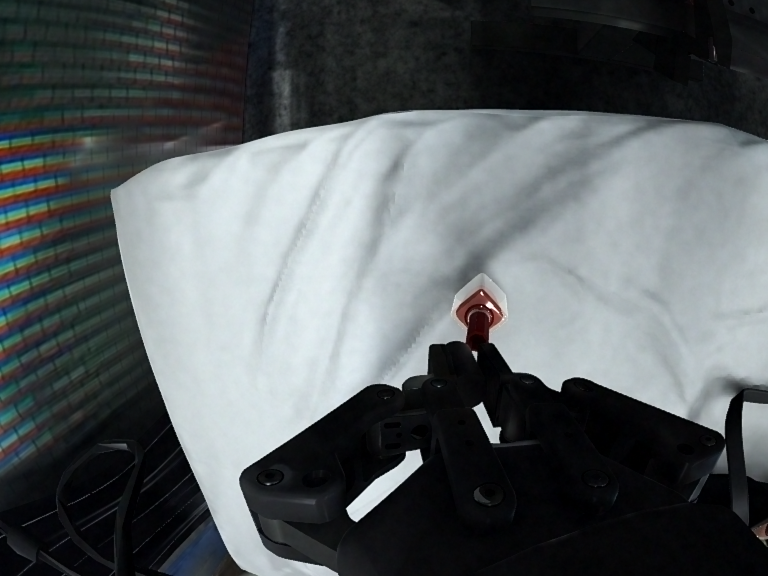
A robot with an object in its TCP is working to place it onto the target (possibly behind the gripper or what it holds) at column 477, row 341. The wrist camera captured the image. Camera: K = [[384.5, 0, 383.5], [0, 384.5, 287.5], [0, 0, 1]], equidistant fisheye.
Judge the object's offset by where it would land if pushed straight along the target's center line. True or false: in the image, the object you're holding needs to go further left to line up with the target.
False
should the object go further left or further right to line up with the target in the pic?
further right
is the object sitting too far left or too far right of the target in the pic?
too far left
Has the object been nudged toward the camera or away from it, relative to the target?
Toward it
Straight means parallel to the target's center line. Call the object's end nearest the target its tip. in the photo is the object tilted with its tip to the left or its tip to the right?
left
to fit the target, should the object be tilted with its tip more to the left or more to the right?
right
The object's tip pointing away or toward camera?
away
